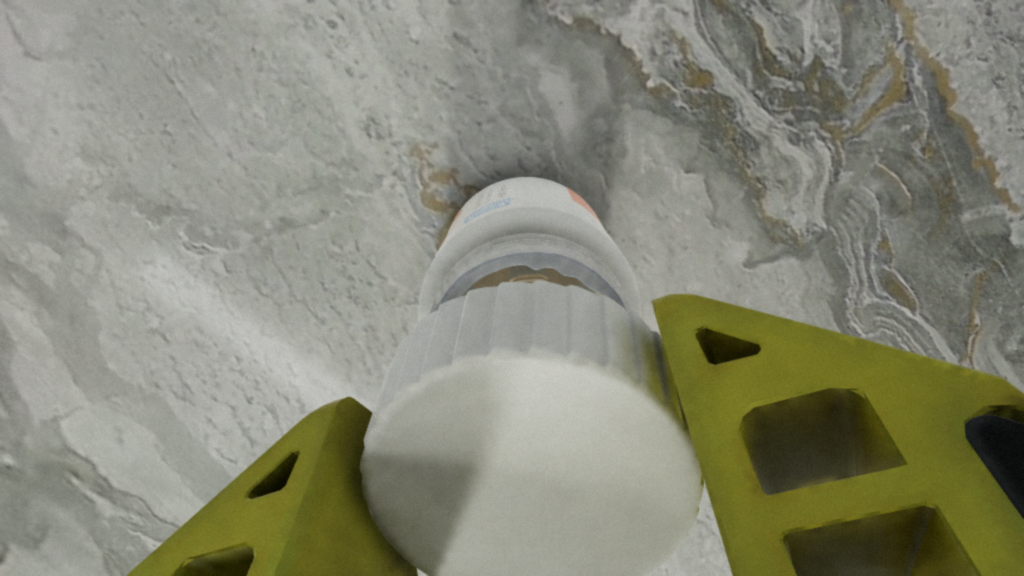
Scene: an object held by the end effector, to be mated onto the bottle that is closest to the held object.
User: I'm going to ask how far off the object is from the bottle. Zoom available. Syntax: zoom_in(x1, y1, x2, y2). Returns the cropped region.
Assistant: zoom_in(210, 16, 770, 576)
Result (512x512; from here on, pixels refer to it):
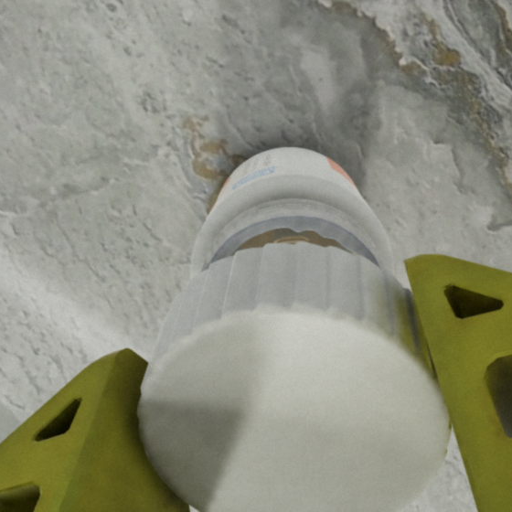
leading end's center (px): (295, 363)
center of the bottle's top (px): (293, 311)
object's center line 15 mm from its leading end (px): (291, 436)
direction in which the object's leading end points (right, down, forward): [0.06, -0.48, 0.88]
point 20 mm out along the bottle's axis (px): (296, 356)
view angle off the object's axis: 39°
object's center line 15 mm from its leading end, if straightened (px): (298, 413)
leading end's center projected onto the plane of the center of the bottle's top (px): (293, 312)
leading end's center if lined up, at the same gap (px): (296, 362)
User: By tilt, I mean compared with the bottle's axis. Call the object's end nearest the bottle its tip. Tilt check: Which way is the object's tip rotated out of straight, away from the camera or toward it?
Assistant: The tip is rotated 14° toward the camera.
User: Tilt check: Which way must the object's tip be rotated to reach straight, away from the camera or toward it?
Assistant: The tip must be rotated 14° away from the camera.
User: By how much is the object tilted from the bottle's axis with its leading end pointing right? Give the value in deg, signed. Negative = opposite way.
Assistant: 4
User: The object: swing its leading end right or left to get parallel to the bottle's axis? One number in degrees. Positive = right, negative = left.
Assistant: -4
